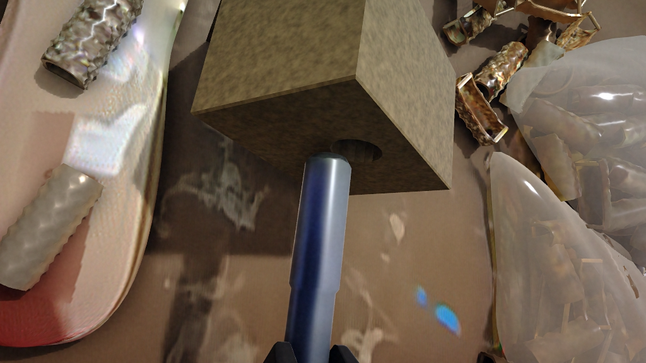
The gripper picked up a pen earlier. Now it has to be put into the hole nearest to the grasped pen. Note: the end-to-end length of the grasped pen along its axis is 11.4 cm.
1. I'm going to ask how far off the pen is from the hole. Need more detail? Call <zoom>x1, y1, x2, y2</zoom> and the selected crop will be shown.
<zoom>190, 40, 450, 300</zoom>
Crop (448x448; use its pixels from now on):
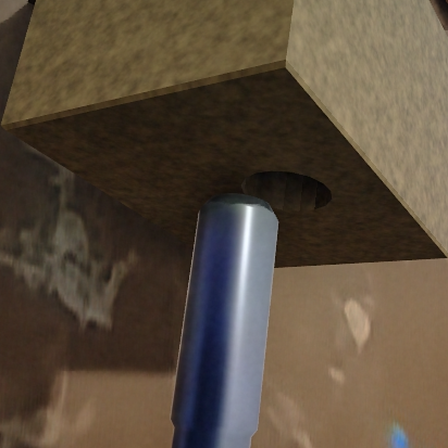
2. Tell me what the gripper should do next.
Tilt the pen's tail end 6° towards the camera, pivoting on its leading end. Move the pen 7.0 mm right. Then slide it straight in.
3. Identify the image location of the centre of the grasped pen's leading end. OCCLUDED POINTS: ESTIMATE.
(240,202)
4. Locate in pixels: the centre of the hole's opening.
(286,192)
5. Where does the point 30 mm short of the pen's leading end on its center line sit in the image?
(217,394)
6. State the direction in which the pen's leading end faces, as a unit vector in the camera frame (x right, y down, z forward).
[0.12, -0.96, 0.23]
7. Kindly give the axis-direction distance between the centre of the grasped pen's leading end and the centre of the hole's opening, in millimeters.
3.1 mm
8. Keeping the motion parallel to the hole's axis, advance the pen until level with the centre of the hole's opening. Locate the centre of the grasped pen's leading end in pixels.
(242,185)
